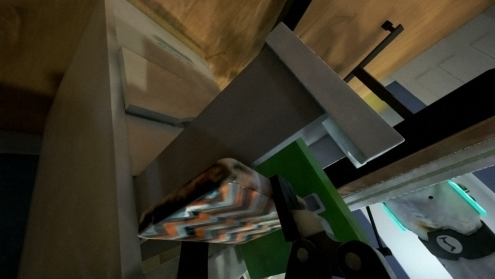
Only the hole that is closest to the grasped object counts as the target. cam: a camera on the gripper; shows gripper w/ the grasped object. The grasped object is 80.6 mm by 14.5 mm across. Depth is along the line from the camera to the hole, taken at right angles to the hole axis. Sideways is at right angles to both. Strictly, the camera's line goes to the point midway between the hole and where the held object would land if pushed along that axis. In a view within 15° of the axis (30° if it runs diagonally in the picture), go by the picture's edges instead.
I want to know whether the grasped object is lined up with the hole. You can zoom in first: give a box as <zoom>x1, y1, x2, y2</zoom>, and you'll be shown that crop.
<zoom>160, 29, 410, 279</zoom>
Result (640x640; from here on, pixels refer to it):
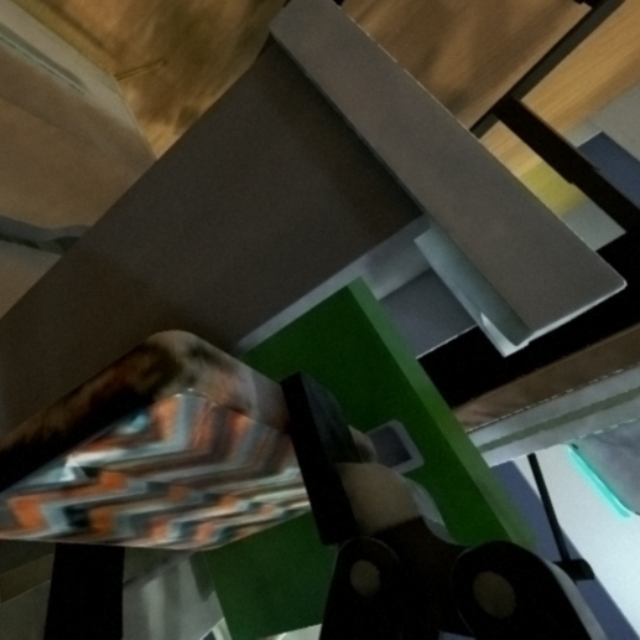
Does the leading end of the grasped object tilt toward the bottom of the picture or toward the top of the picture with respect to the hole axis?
Down
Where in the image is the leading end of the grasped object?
[286, 497]
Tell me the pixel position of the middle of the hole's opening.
[319, 481]
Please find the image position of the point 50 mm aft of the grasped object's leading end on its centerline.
[203, 477]
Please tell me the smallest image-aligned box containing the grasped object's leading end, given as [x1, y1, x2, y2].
[208, 439, 385, 550]
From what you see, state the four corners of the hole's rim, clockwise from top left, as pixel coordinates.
[245, 493], [391, 423], [416, 465], [260, 529]
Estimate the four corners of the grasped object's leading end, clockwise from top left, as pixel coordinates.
[208, 510], [366, 439], [385, 481], [214, 550]
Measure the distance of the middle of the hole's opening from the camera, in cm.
20.1 cm
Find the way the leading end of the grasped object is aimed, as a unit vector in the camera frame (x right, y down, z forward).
[0.60, 0.46, 0.65]
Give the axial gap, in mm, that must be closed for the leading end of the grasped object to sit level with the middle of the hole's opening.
28.5 mm
